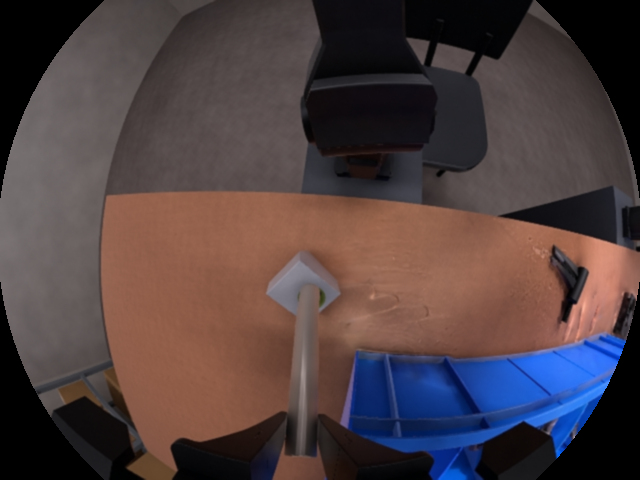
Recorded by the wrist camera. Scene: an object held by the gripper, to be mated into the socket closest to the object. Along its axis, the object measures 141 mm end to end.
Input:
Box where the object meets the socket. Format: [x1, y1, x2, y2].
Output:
[230, 250, 370, 390]
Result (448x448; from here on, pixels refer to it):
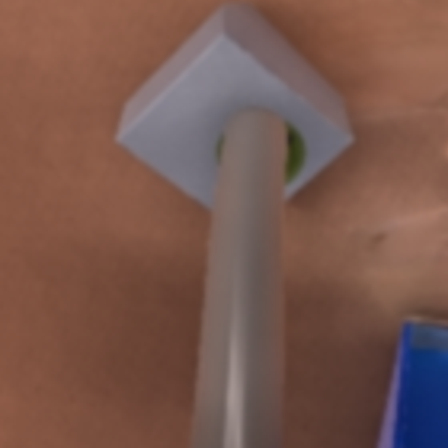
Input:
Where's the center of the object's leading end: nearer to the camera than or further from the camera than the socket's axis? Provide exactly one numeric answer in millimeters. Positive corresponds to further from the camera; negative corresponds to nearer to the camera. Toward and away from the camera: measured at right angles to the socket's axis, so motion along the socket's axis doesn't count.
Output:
-14
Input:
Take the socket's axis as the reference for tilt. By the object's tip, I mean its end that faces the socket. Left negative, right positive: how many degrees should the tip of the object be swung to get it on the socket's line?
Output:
-5.5°
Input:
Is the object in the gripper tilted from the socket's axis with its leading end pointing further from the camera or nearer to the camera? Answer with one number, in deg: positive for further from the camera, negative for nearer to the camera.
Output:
-14.3
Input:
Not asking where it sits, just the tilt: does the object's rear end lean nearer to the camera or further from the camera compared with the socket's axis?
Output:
further
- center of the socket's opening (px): (261, 154)
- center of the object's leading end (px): (256, 127)
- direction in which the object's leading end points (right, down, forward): [0.01, -0.54, 0.84]
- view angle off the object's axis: 45.5 degrees
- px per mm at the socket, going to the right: 3.3
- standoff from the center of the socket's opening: 8 mm
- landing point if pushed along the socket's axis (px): (255, 114)
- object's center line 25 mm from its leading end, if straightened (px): (259, 176)
